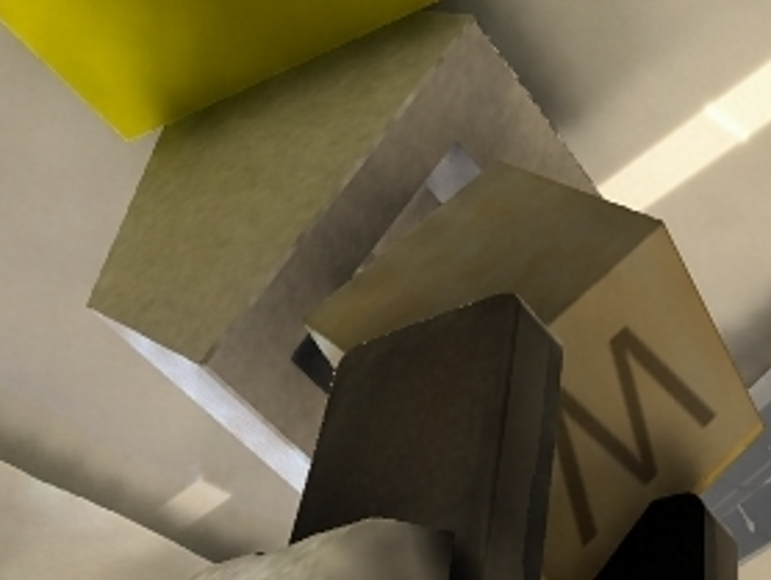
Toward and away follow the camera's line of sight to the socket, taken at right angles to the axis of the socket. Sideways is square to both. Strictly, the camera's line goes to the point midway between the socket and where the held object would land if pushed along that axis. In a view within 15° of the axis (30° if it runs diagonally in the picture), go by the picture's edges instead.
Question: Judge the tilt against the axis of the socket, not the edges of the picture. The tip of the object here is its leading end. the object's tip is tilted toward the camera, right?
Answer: no

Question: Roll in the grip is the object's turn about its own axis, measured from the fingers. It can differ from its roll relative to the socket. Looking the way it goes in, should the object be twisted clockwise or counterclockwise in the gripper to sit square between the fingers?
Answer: It should be twisted counterclockwise in the gripper.

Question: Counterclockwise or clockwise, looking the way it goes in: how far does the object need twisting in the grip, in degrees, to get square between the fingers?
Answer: counterclockwise, 10 degrees

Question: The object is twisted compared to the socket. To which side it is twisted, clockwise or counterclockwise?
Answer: Clockwise

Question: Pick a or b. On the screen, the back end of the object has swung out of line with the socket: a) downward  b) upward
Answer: a

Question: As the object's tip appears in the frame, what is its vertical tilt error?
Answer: Tip tilted up

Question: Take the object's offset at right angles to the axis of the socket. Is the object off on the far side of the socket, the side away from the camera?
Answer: No

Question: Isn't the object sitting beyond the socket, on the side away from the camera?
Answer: No
